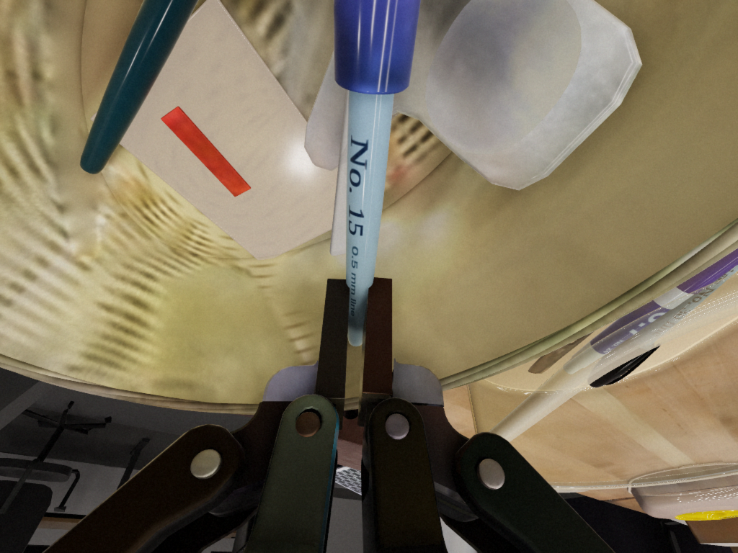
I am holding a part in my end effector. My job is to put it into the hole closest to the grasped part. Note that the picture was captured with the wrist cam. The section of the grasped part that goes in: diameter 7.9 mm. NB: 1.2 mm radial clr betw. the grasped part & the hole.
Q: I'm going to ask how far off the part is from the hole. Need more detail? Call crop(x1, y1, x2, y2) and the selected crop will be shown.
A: crop(260, 230, 490, 460)
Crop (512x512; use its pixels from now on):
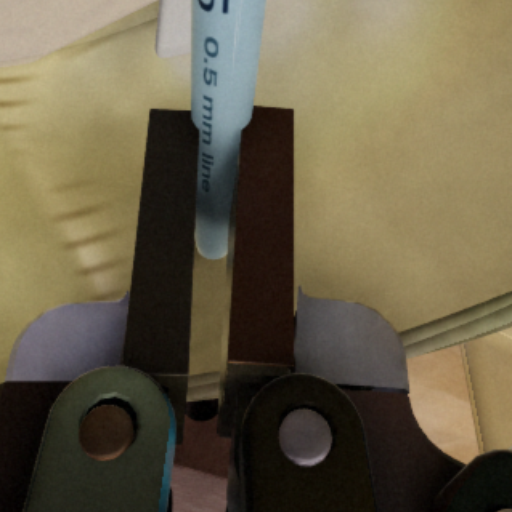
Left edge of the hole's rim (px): (180, 397)
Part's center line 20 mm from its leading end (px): (218, 171)
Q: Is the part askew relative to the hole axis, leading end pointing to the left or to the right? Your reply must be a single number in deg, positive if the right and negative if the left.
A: 1
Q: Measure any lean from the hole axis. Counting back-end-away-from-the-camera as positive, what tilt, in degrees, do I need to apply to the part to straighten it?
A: -2 degrees
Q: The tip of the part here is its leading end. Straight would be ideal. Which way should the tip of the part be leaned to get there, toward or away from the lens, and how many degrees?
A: Away from the lens, 2°
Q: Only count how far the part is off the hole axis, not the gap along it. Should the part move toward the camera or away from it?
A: away
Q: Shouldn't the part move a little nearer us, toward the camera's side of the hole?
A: No
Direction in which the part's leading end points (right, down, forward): [-0.07, 0.70, 0.71]
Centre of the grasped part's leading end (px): (213, 247)
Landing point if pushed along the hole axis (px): (198, 409)
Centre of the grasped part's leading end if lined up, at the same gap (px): (217, 235)
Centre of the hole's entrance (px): (201, 399)
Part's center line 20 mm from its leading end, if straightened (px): (219, 174)
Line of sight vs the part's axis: 34°
